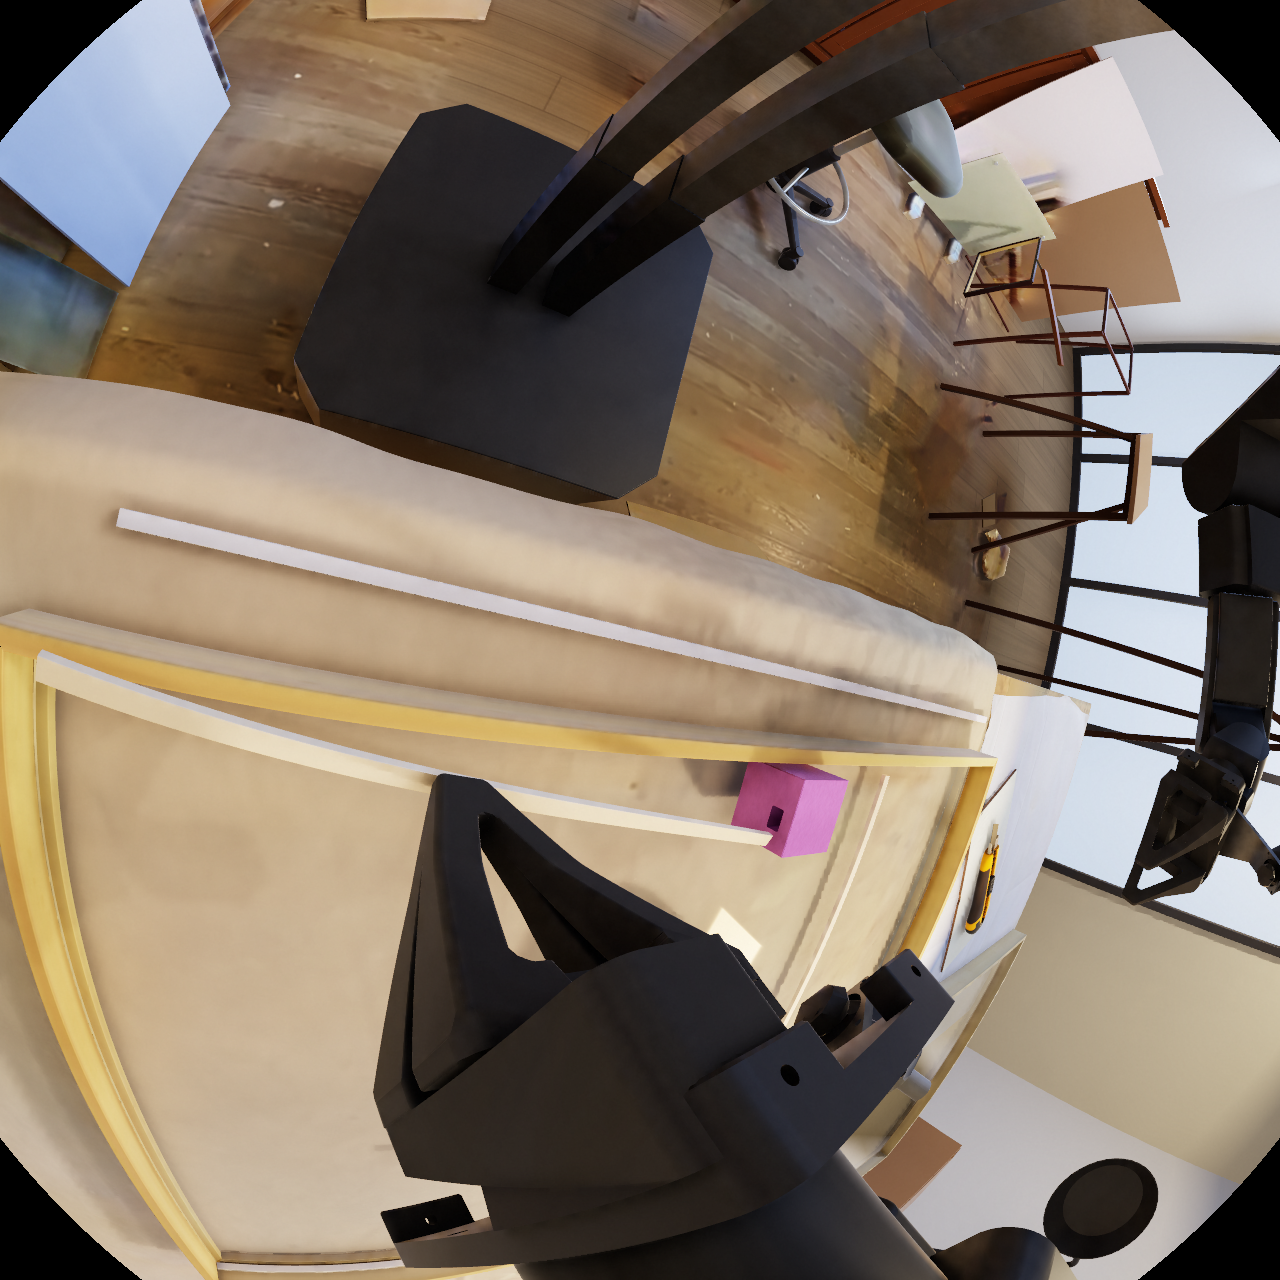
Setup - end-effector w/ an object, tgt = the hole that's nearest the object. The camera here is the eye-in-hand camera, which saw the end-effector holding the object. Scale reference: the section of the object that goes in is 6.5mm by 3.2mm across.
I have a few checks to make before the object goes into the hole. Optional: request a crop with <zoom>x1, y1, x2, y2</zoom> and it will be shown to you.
<zoom>710, 780, 830, 900</zoom>
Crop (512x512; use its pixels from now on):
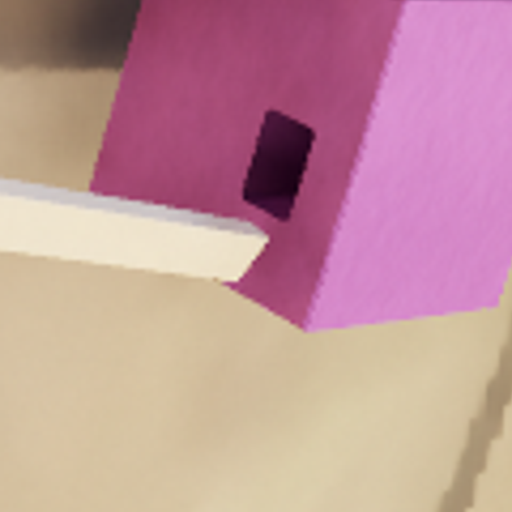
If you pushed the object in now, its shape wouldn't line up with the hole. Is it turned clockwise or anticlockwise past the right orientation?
It's turned clockwise past it.
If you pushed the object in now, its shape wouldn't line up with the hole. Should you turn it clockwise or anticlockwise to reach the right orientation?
Turn it anticlockwise.
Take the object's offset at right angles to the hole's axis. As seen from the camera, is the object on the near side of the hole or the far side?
near
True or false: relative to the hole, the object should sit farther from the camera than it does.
True
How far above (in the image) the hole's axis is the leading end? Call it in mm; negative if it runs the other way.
-8.9
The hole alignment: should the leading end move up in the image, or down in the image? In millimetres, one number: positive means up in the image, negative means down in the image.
8.9
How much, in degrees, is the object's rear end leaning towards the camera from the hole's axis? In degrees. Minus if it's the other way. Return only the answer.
12
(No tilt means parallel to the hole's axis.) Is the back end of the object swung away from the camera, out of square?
No
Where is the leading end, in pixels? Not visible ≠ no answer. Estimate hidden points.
[243, 251]
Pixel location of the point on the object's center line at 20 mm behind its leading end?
[138, 242]
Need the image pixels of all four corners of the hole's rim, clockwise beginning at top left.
[267, 106], [316, 130], [287, 224], [239, 198]
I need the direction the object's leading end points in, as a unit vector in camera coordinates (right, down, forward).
[0.68, 0.32, 0.66]
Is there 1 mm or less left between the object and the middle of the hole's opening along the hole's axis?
No
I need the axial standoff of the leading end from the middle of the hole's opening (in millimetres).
7.2
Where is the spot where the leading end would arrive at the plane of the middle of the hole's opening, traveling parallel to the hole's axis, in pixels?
[288, 248]
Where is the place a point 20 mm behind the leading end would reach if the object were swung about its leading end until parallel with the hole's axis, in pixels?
[105, 261]
